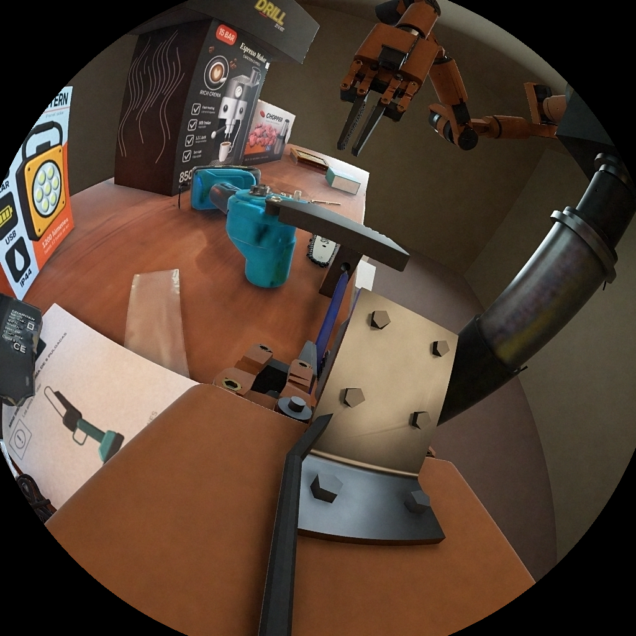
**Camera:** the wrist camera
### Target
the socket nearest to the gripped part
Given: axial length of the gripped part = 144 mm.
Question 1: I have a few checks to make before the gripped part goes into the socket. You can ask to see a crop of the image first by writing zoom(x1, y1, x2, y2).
zoom(290, 210, 390, 310)
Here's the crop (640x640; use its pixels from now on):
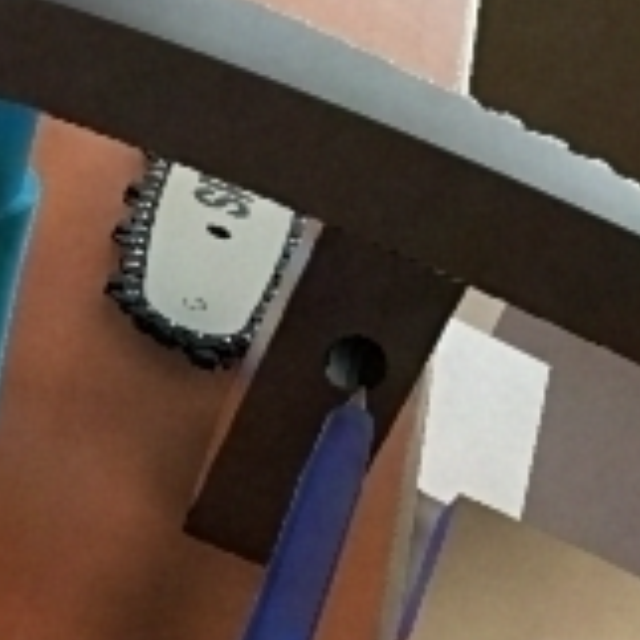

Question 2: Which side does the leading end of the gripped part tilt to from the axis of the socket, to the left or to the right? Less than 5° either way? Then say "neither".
neither

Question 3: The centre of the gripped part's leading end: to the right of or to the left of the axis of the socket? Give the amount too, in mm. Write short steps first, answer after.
Leading end at [361, 389], socket at [356, 363]
Gap along the axis ≈ 7.6 mm
Pushed straight in, it lands at [366, 366]
Its miss has a component of 10.5 px to the right
Scale that way ≈ 6.14 px/mm
Offset = 10.5 / 6.14 = 1.7 mm
=> Right, 1.7 mm

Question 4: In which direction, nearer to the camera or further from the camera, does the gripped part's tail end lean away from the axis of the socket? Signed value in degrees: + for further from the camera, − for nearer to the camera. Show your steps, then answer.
If it were straight, the gripped part would be seen about 30° from end-on
It's seen about 42° from end-on
Its tail end leans 42 - 30 = 12° further from the camera, so its leading end points nearer to the camera
=> +12

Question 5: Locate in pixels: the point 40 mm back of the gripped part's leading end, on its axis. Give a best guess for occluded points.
[307, 571]

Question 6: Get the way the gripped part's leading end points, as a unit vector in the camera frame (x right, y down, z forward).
[0.27, -0.78, 0.57]

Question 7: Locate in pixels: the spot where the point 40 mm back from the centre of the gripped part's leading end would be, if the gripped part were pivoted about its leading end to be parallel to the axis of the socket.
[333, 532]

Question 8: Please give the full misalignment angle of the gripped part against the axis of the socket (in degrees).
12°
